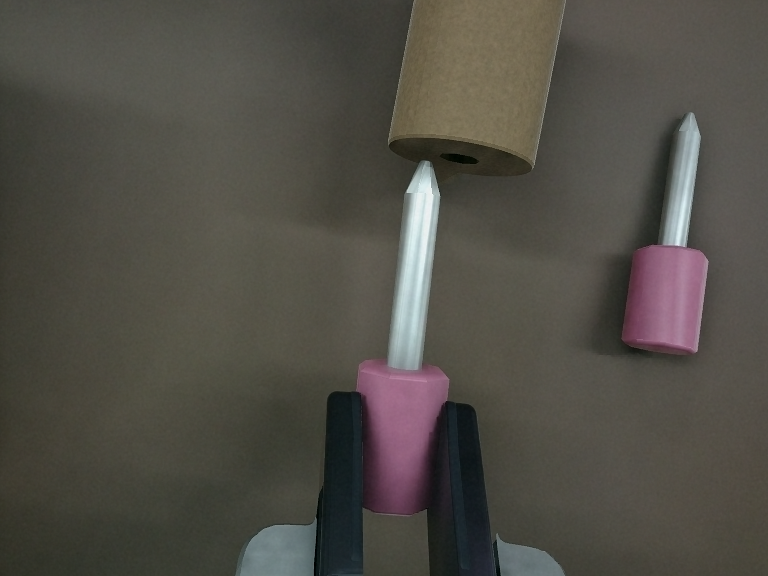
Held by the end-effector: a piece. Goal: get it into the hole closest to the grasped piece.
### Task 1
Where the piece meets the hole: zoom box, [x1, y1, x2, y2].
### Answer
[320, 100, 570, 350]
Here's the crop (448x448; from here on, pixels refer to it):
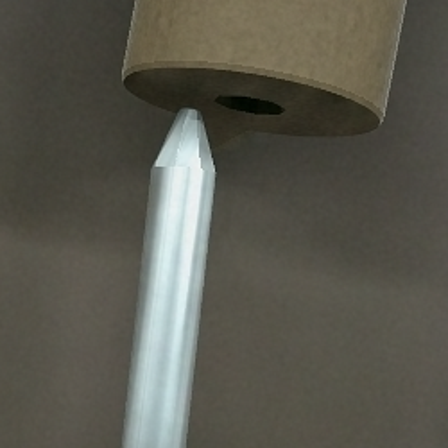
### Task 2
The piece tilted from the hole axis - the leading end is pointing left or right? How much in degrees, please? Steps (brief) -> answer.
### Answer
Leading end at (189, 109)
30 mm back along its center line: (161, 371)
If it were straight, that would be at (141, 369)
The difference has a component of 20.0 px right
At about 8.75 px/mm, that's 20.0 / 8.75 = 2.3 mm
Its rear end leans asin(2.3 / 30) = 4° that way, so its leading end points left
=> 4° left
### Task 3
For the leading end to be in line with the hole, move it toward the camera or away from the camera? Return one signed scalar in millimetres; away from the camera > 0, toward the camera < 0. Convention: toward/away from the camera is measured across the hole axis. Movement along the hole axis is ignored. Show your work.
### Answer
Leading end at (189, 109), hole at (249, 105)
Gap along the axis ≈ 2.2 mm
Pushed straight in, it lands at (193, 90)
Its miss has a component of 5.6 px toward the camera
Scale that way ≈ 1.91 px/mm
Offset = 5.6 / 1.91 = 2.9 mm
=> 2.9
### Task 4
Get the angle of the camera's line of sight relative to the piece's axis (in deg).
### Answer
79
